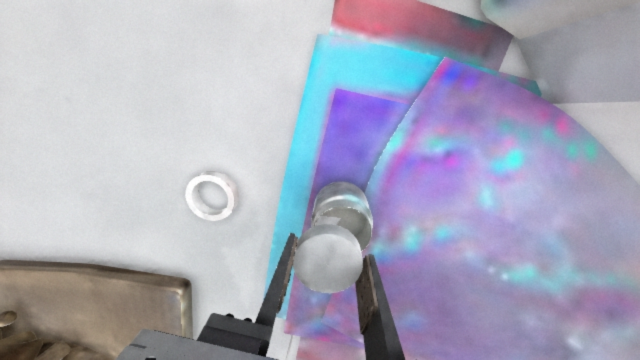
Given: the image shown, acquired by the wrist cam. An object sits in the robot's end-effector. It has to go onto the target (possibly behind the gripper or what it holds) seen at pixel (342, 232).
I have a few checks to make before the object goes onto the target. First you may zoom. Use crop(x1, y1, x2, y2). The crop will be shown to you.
crop(240, 200, 390, 350)
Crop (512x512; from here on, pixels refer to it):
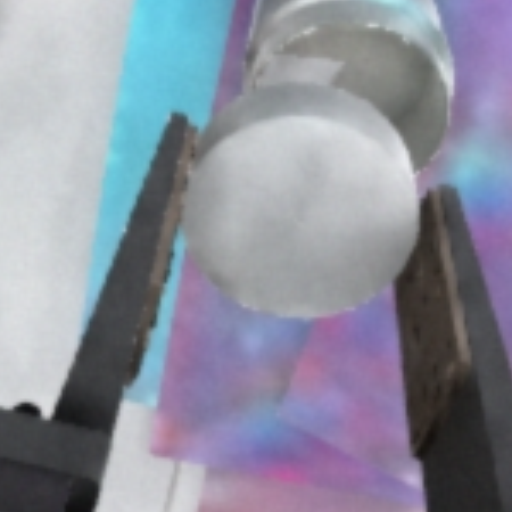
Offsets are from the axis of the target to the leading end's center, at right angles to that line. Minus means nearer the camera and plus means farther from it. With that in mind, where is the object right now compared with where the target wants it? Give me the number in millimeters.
+13 mm
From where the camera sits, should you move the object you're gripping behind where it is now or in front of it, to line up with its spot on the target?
In front
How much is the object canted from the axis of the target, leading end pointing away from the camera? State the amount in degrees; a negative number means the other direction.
-1
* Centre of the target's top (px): [348, 112]
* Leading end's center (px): [299, 179]
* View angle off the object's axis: 34 deg
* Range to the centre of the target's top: 19.9 cm
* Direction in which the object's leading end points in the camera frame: [0.03, -0.32, 0.95]
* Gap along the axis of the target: 6 mm
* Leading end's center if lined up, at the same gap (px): [349, 126]
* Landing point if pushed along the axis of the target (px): [300, 164]
